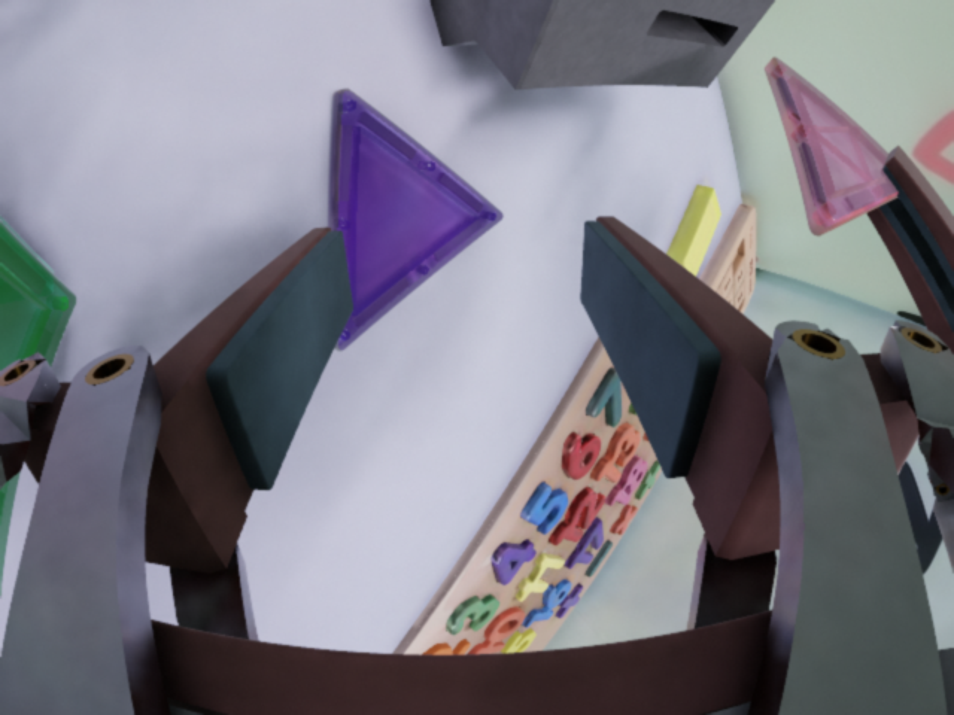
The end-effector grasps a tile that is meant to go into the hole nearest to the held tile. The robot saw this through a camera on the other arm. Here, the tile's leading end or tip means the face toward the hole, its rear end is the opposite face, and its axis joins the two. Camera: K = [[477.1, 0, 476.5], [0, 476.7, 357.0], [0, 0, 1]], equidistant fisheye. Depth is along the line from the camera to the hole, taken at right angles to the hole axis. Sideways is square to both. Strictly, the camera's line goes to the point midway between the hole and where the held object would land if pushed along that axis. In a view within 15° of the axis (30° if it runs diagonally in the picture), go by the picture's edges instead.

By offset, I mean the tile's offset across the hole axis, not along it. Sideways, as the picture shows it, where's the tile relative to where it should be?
Too far right
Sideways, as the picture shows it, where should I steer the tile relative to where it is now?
Further left
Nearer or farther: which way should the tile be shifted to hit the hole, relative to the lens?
Nearer
